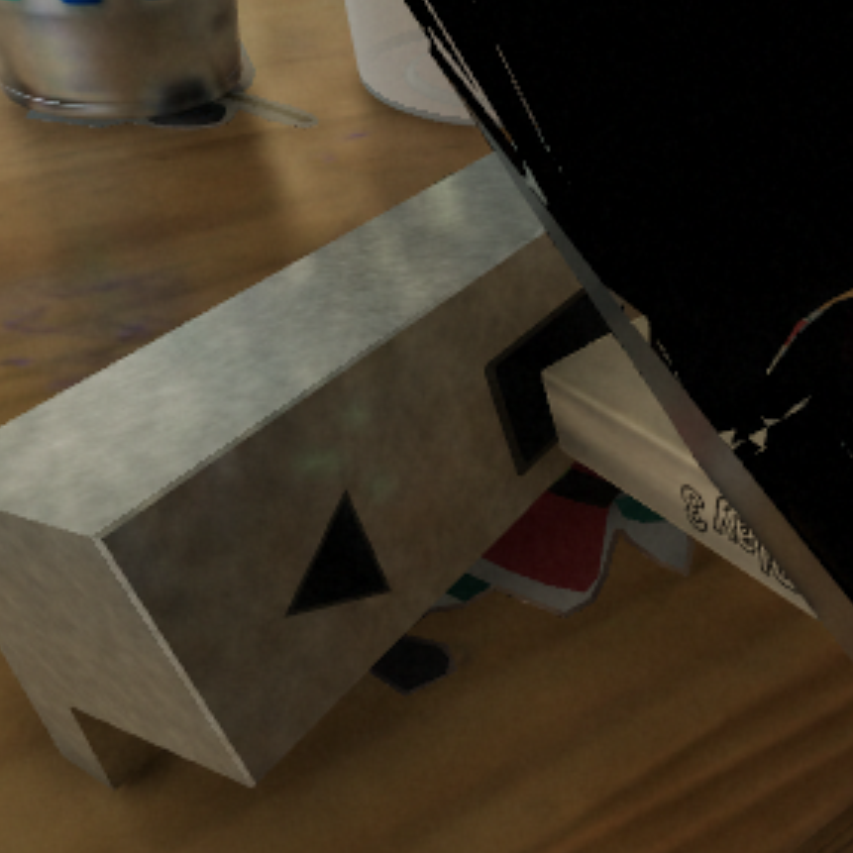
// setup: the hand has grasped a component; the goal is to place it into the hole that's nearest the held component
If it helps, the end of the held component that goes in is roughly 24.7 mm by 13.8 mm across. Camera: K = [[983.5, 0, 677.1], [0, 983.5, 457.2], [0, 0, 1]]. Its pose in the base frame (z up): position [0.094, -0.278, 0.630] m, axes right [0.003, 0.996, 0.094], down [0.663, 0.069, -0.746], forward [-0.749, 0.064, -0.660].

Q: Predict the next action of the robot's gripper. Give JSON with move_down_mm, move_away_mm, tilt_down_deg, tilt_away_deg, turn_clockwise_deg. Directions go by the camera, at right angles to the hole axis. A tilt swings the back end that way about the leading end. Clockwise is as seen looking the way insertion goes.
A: {"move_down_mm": 0.6, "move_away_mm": -0.6, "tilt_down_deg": -15, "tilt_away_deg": 15, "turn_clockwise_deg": 2}
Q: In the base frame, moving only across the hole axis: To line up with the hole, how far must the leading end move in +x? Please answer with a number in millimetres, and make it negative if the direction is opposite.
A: 1
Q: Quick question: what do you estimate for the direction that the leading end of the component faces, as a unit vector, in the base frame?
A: [-0.75, -0.63, -0.20]
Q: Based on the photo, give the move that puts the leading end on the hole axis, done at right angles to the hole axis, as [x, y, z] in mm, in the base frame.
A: [0.8, -0.3, -0.2]
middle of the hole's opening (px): [563, 370]
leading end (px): [618, 372]
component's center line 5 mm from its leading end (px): [639, 383]
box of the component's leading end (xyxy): [537, 294, 688, 451]
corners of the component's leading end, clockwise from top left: [537, 369], [675, 294], [688, 374], [559, 451]
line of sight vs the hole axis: 53.5°
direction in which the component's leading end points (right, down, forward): [-0.65, -0.39, 0.65]
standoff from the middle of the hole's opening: 9 mm
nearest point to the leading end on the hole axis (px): [615, 376]
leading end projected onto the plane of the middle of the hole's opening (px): [565, 366]
